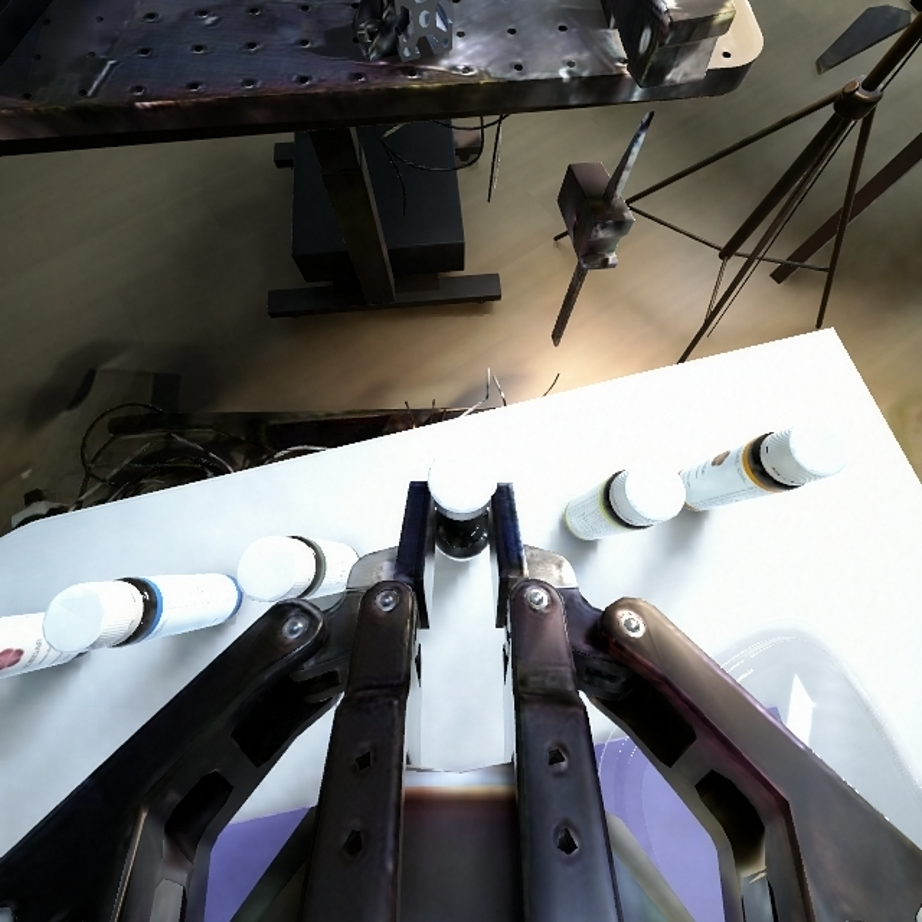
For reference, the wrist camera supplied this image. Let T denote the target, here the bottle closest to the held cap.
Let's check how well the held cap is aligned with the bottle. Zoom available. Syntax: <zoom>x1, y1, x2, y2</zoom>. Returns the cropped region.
<zoom>370, 430, 520, 580</zoom>
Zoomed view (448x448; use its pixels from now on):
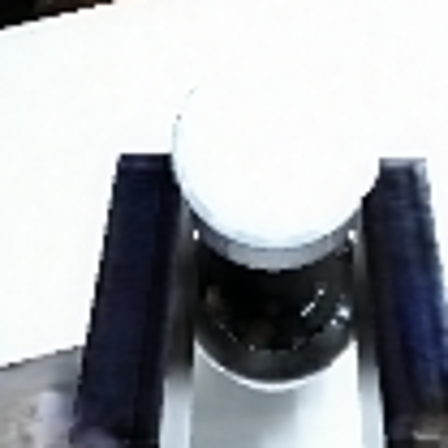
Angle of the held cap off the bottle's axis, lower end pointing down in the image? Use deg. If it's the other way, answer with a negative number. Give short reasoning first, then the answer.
Lower end at [273, 173]
10 mm back along its center line: [274, 155]
If it were straight, that would be at [273, 155]
The difference has a component of 0.1 px up in the image
At about 9.51 px/mm, that's 0.1 / 9.51 = 0.0 mm
Its top leans asin(0.0 / 10) = 0° that way
Final answer: 0
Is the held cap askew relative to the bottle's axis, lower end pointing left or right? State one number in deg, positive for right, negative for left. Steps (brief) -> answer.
Lower end at [273, 173]
10 mm back along its center line: [274, 155]
If it were straight, that would be at [273, 155]
The difference has a component of 0.9 px right
At about 9.79 px/mm, that's 0.9 / 9.79 = 0.1 mm
Its top leans asin(0.1 / 10) = 1° that way, so its lower end points left
Final answer: -1
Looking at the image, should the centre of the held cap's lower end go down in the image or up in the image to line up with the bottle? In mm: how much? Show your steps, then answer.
Lower end at [273, 173], bottle at [273, 280]
Gap along the axis ≈ 11.8 mm
Pushed straight on, it lands at [273, 192]
Its miss has a component of 88.7 px up in the image
Scale that way ≈ 8.32 px/mm
Offset = 88.7 / 8.32 = 10.7 mm
Final answer: Down, 10.7 mm
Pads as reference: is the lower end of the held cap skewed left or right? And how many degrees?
Left, 1°
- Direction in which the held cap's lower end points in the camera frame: [-0.01, 0.26, 0.97]
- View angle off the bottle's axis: 6°
